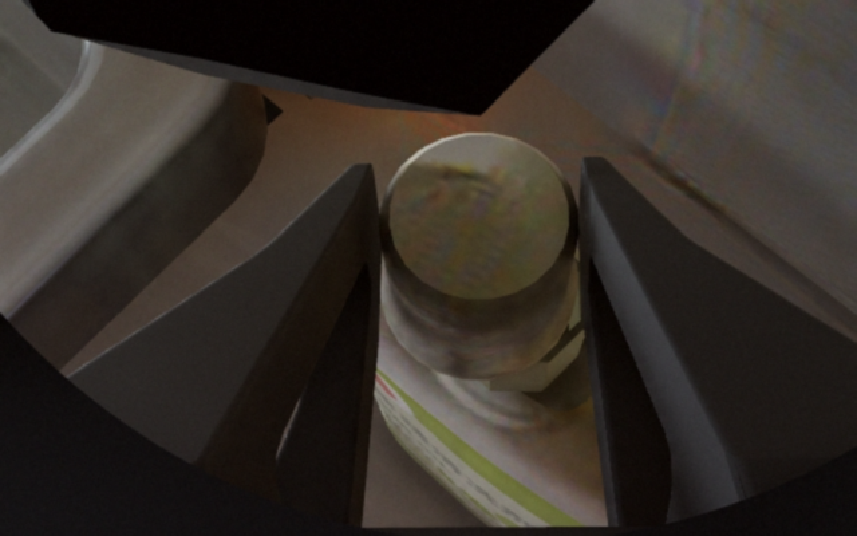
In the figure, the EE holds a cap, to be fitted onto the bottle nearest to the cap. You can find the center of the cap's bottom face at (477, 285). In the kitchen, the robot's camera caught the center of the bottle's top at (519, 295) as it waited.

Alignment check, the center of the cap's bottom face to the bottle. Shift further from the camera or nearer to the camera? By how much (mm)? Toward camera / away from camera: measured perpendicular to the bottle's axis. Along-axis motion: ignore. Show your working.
Leading end at (477, 285), bottle at (519, 295)
Gap along the axis ≈ 12.7 mm
Pushed straight on, it lands at (477, 310)
Its miss has a component of 17.5 px nearer to the camera
Scale that way ≈ 5.73 px/mm
Offset = 17.5 / 5.73 = 3.1 mm
Answer: 3.1 mm further
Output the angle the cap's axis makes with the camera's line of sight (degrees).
20
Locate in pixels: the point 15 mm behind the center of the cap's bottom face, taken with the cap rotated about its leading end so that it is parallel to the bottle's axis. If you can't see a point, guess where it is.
(477, 249)
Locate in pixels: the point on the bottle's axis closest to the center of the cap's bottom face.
(522, 269)
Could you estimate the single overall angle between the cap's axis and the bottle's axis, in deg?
1
